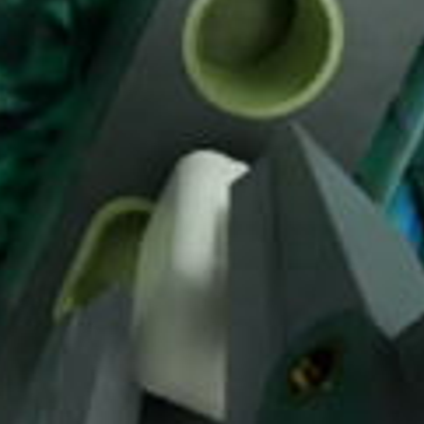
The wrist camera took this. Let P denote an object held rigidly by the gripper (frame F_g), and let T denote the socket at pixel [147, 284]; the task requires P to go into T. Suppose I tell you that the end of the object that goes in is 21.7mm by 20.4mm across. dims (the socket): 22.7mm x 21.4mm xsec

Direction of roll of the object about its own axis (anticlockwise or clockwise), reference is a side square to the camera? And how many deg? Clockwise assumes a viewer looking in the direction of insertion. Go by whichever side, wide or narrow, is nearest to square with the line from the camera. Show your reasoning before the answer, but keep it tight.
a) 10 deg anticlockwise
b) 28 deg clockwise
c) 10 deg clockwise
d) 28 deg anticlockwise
Across its leading end, its midline runs from [159, 200] to [277, 249]
Square to the camera, that would run from [153, 228] to [283, 221]
So it's rolled about 28° clockwise
Answer: b
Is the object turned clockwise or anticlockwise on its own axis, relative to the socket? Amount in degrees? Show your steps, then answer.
Across its leading end, its midline runs from [159, 200] to [277, 249]
Matched to the socket, that would run from [159, 200] to [276, 250]
So it's rolled about 1° anticlockwise
Answer: 1 deg anticlockwise
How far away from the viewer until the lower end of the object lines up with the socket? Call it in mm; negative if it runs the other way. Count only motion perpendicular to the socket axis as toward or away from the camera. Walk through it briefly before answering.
Leading end at [218, 225], socket at [147, 284]
Gap along the axis ≈ 3.3 mm
Pushed straight in, it lands at [214, 216]
Its miss has a component of 43.3 px toward the viewer
Scale that way ≈ 5.72 px/mm
Offset = 43.3 / 5.72 = 7.6 mm
Answer: 7.6
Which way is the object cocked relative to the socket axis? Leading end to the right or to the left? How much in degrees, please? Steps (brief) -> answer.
Leading end at [218, 225]
30 mm back along its center line: [225, 331]
If it were straight, that would be at [261, 327]
The difference has a component of 36.1 px to the left
At about 7.94 px/mm, that's 36.1 / 7.94 = 4.5 mm
Its back end leans asin(4.5 / 30) = 9° that way, so its leading end points to the right
Answer: 9 deg right
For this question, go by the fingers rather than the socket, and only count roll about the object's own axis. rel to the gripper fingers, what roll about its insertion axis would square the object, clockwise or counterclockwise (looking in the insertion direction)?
clockwise
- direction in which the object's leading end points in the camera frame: [0.01, -0.25, 0.97]
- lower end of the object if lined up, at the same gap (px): [149, 295]
